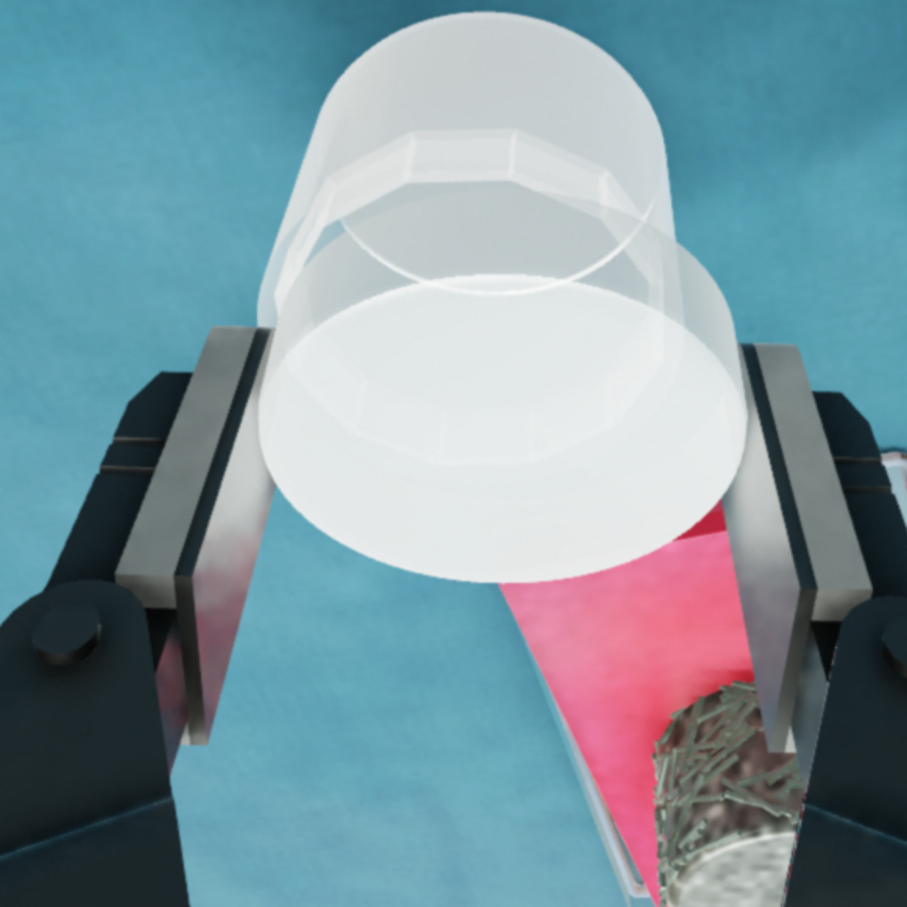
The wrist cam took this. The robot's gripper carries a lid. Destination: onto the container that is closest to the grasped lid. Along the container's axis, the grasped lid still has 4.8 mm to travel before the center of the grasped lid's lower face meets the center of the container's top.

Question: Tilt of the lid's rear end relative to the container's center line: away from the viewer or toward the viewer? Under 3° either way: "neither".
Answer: Away
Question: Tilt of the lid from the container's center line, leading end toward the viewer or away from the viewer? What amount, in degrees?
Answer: 6° toward
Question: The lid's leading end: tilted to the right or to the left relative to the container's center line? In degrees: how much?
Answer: 1° left
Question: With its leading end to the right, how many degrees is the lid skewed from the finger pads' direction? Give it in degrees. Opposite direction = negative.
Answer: 0
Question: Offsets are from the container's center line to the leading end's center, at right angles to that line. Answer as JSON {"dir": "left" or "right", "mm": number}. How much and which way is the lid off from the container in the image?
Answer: {"dir": "right", "mm": 4.3}
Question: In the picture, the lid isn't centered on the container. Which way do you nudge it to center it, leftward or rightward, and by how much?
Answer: Leftward, 4.3 mm
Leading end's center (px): (507, 360)
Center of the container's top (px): (473, 329)
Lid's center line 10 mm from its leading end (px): (504, 431)
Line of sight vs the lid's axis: 49°
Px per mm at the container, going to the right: 8.3
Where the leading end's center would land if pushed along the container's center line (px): (509, 332)
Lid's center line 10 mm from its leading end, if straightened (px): (503, 424)
